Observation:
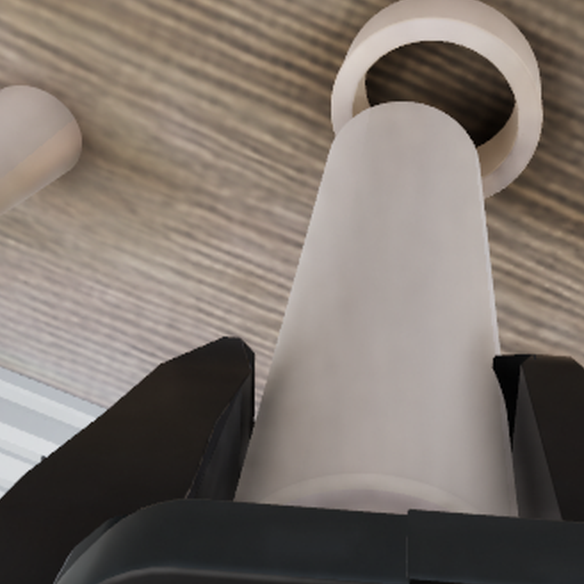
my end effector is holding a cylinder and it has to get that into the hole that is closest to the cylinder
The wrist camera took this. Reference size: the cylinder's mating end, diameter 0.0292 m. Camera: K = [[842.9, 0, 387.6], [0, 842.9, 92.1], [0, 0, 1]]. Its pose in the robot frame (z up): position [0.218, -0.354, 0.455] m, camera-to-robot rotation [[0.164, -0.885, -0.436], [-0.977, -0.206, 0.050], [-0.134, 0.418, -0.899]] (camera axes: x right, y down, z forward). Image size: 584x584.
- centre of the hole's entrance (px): (434, 118)
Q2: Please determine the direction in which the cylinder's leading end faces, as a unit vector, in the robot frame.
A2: [-0.07, 0.07, -0.99]
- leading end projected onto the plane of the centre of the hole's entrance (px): (406, 157)
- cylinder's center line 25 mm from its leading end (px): (397, 240)
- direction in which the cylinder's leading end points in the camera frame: [0.05, -0.36, 0.93]
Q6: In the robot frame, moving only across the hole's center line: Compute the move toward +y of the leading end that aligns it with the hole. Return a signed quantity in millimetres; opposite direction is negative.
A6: -3.8
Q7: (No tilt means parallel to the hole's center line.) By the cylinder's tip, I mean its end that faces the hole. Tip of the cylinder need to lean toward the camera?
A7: Yes
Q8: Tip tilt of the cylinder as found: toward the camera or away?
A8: As found, the tip is tilted 4° away from the camera.
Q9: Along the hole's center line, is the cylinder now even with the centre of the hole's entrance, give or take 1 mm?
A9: no
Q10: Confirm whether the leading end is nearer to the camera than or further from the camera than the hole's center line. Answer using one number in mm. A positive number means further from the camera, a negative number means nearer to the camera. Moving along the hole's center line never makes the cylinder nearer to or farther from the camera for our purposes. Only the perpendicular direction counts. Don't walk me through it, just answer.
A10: 9.8
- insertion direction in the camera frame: [0.13, -0.42, 0.90]
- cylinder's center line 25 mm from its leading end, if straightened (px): (385, 247)
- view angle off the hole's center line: 27°
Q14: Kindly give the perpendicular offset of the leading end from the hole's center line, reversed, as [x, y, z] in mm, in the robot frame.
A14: [9.8, -3.8, 0.0]
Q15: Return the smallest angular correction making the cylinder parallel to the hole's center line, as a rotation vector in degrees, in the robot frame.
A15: [-4, -4, 0]
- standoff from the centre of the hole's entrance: 5.3 mm
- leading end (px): (403, 171)
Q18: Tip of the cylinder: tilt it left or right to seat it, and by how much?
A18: Right by 4°
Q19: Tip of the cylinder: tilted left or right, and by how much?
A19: Left by 4°
